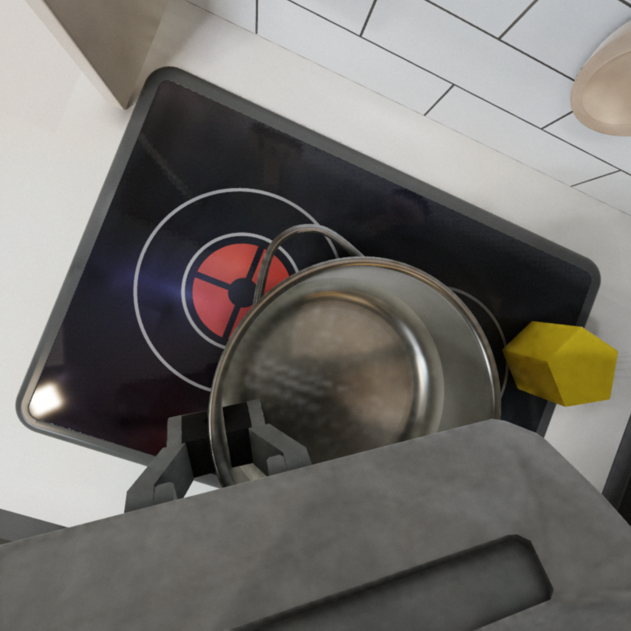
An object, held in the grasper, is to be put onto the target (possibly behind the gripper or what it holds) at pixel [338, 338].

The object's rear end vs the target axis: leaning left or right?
Right
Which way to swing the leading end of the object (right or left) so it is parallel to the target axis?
Right
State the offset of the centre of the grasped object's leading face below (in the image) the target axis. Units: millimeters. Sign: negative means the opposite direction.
24.8
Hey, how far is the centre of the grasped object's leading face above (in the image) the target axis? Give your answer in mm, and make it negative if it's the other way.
-24.8
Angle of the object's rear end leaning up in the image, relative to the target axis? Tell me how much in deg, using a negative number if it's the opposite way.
4
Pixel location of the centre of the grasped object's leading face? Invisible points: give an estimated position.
[331, 389]
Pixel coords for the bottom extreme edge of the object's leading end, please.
[333, 485]
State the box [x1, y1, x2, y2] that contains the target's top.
[23, 75, 595, 560]
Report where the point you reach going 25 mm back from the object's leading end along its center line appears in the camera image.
[346, 398]
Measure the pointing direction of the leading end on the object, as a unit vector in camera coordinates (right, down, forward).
[-0.26, 0.04, 0.96]
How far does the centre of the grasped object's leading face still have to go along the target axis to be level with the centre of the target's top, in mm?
Can't tell exactly when looking along the axis: probably 7 to 32 mm. A look from the side would settle it.
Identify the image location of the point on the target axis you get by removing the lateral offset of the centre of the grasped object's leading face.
[343, 340]
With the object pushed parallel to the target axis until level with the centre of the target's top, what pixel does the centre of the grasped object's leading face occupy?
[328, 384]
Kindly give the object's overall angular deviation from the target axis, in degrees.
7
